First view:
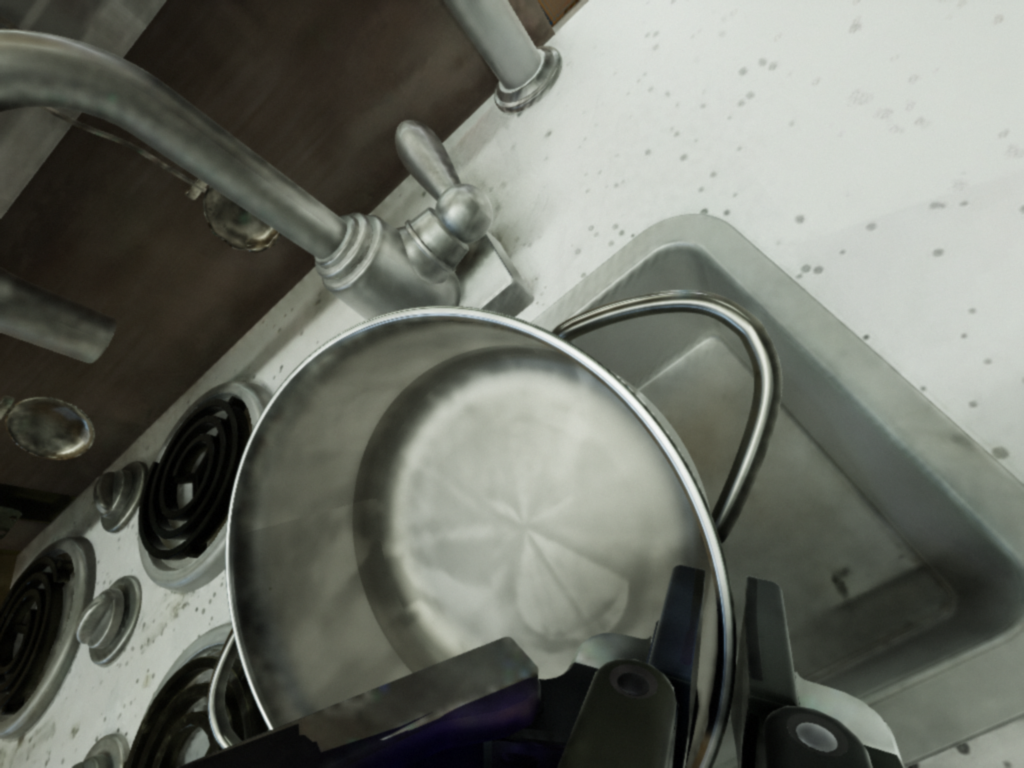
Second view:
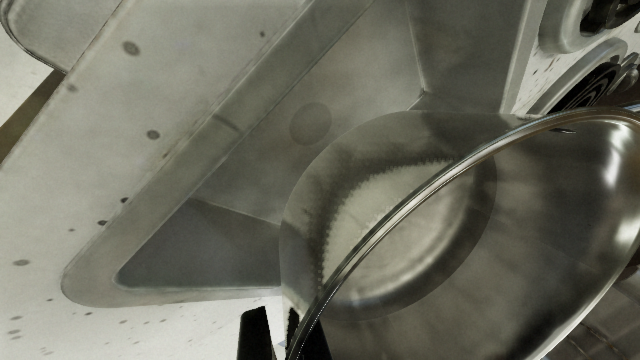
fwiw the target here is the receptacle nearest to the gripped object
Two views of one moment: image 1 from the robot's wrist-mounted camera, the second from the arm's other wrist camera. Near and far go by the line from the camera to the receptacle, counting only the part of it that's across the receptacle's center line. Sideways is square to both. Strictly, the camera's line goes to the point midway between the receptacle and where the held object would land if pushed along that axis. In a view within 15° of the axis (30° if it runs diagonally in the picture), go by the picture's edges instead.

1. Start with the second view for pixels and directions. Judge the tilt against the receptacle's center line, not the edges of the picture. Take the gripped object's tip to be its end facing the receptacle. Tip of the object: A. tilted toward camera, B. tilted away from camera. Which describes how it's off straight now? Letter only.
B
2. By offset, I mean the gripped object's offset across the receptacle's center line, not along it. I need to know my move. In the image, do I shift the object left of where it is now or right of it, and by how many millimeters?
Right of it, 7.7 mm
